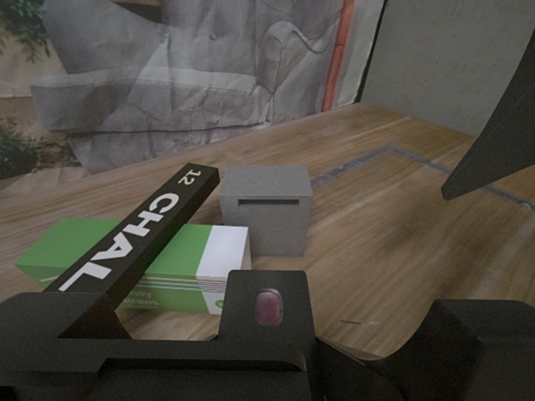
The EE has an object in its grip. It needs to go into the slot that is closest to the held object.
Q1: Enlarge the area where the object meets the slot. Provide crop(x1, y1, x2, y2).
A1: crop(150, 171, 380, 401)
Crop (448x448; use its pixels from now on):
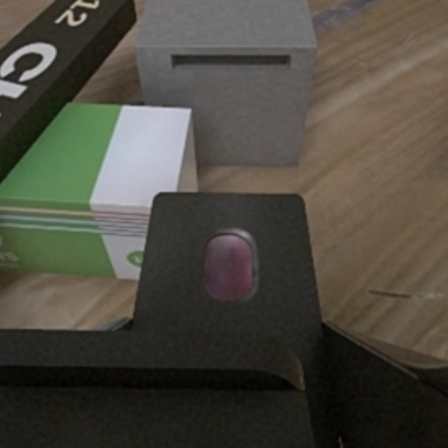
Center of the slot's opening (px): [231, 62]
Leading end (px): [228, 198]
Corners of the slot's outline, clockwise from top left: [170, 54], [291, 55], [289, 70], [172, 70]
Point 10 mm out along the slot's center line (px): [230, 75]
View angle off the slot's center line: 41°
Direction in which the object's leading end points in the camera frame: [0.01, -0.60, 0.80]
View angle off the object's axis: 55°
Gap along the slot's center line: 75 mm
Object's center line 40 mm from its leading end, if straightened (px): [227, 302]
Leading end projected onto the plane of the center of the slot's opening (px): [230, 75]
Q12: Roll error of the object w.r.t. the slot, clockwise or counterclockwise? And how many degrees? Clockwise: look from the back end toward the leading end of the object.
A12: Clockwise, 1°
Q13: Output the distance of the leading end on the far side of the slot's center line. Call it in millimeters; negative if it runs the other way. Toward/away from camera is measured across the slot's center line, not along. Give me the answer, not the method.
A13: 9
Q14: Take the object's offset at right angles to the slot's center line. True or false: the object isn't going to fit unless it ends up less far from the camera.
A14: True
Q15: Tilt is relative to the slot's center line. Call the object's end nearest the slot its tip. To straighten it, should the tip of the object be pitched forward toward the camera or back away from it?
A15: The tip should be pitched forward toward the camera.
